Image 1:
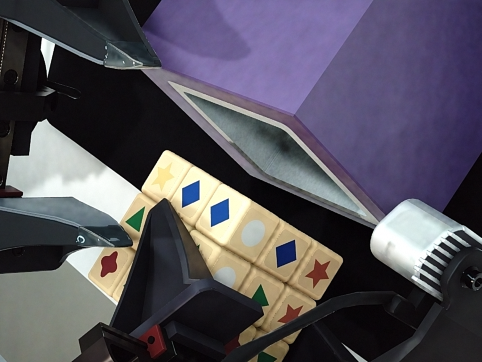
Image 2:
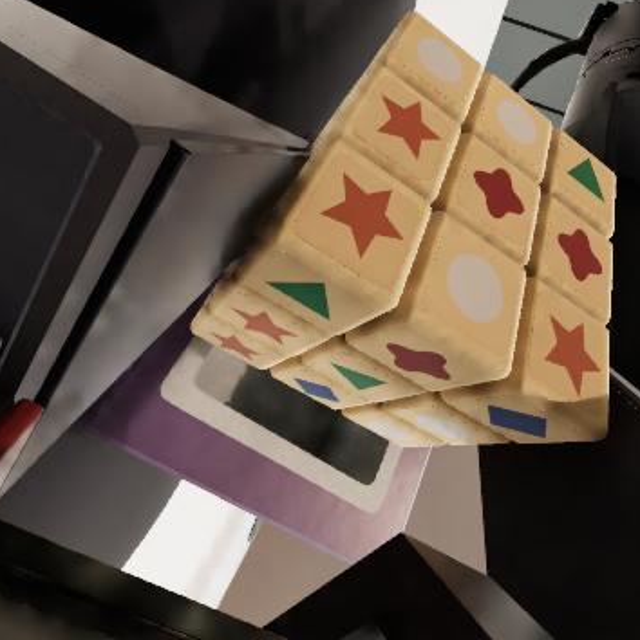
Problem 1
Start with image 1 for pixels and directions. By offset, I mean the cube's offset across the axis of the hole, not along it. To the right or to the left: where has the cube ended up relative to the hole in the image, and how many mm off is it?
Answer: To the right, 4 mm
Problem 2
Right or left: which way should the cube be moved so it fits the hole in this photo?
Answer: left
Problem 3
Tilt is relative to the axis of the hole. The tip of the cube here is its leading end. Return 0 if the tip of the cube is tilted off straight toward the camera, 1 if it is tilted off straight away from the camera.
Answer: 0
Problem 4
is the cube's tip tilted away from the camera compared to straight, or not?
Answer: no
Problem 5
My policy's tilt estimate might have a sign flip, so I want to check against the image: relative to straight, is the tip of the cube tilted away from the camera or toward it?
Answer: The tip is tilted toward the camera.
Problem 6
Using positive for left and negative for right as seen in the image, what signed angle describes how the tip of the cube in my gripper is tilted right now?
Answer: 3°
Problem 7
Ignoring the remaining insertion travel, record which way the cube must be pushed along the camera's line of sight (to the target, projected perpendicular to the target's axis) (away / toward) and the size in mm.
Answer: Toward, 13 mm
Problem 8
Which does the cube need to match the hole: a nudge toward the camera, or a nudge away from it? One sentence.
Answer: It needs a nudge toward the camera.
